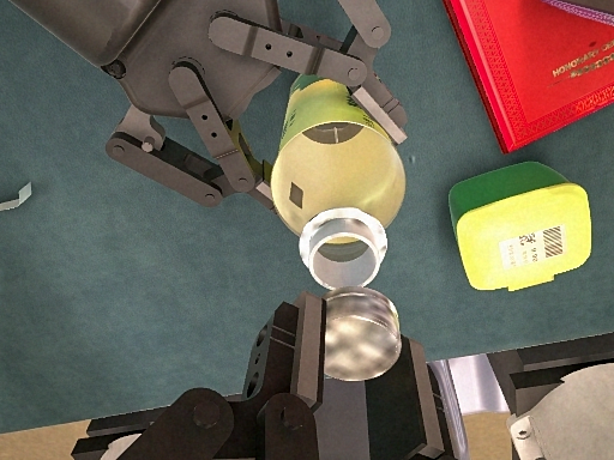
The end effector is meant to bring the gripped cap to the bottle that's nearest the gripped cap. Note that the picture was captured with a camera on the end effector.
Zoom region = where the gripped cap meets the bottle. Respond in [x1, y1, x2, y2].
[250, 180, 430, 360]
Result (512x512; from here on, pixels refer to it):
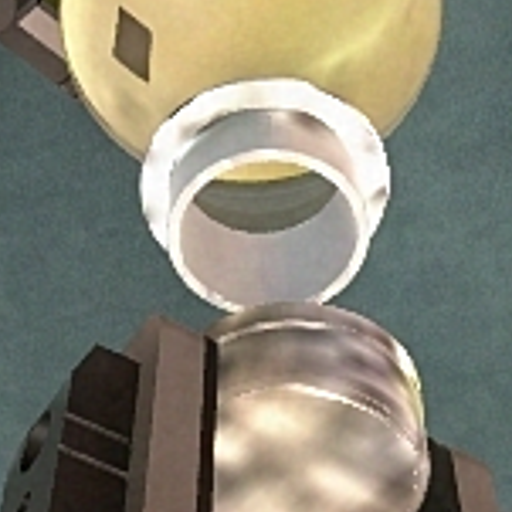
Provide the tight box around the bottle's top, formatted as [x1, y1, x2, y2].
[165, 151, 369, 318]
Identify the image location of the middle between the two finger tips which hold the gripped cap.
[275, 483]
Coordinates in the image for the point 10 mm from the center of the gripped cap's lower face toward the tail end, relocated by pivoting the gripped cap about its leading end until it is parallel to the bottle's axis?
[297, 466]
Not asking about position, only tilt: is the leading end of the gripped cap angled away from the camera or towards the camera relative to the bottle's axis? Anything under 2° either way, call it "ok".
ok
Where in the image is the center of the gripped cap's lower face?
[291, 400]
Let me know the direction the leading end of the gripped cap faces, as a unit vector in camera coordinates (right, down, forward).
[0.04, -0.52, 0.85]
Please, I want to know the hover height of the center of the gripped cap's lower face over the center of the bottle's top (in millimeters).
22.8
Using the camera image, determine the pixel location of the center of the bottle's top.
[268, 237]
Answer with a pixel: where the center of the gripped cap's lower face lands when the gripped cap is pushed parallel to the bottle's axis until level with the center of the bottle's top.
[278, 275]
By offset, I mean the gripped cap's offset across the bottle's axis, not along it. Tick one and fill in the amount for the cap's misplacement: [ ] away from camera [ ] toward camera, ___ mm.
Away from camera, 5.9 mm
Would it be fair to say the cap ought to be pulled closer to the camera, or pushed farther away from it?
pulled
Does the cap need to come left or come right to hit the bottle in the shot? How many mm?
Left, 0.8 mm
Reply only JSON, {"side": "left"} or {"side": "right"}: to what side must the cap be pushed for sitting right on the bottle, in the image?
{"side": "left"}
